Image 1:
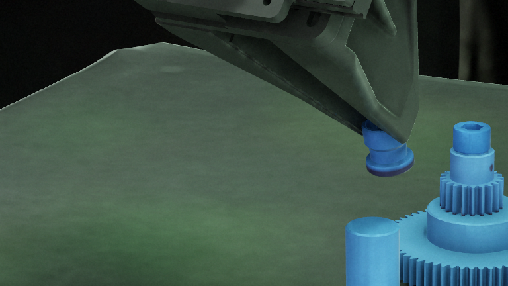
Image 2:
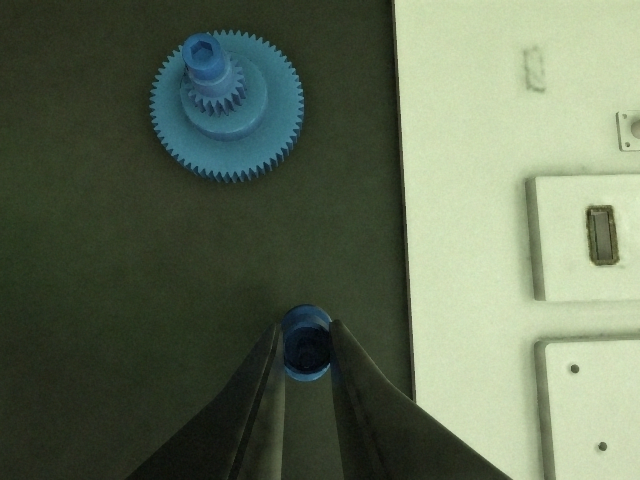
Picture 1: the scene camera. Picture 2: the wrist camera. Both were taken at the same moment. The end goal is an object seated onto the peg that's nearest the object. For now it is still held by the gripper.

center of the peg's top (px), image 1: (372, 225)
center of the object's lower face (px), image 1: (390, 165)
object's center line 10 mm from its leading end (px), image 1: (386, 136)
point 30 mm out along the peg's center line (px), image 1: (372, 128)
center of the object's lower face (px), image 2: (306, 329)
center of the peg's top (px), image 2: (305, 354)
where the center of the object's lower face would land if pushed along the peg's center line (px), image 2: (305, 325)
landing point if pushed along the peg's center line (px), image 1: (390, 217)
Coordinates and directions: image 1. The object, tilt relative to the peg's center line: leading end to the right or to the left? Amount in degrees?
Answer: right, 8°
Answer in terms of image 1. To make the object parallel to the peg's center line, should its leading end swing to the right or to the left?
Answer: left
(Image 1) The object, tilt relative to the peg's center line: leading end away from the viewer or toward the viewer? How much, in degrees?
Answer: away, 10°
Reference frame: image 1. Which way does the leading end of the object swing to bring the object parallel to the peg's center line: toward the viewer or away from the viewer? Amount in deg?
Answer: toward, 10°
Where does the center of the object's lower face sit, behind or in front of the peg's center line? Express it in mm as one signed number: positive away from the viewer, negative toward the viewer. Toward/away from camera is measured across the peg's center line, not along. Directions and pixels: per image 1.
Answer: 6.8
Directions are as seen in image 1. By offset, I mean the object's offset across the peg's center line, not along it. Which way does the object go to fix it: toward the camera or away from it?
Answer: Toward the camera, 6.8 mm.
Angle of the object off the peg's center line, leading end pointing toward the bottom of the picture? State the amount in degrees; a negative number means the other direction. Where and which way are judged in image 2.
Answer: -13
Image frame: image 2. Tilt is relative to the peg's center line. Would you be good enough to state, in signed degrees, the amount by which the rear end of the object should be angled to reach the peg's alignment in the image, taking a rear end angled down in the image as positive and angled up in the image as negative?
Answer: -13°
